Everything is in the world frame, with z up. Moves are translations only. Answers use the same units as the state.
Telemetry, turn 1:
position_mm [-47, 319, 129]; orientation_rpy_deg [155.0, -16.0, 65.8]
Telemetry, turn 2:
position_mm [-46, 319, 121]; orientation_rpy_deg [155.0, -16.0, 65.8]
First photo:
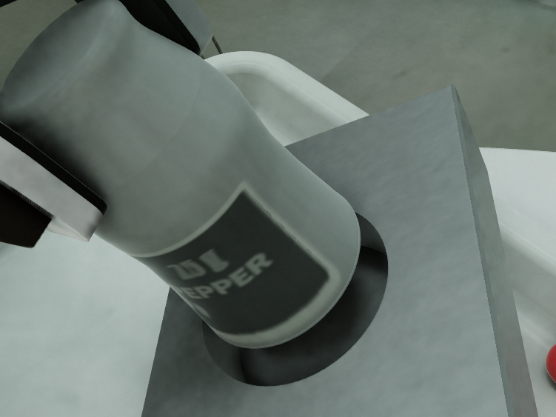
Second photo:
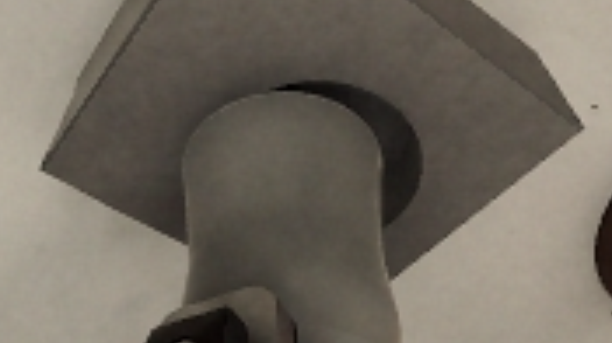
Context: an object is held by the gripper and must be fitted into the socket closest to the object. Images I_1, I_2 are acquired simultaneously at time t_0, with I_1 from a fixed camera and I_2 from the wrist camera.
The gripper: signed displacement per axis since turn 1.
[1, 0, -8]
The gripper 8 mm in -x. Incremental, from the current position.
[-8, 0, 0]
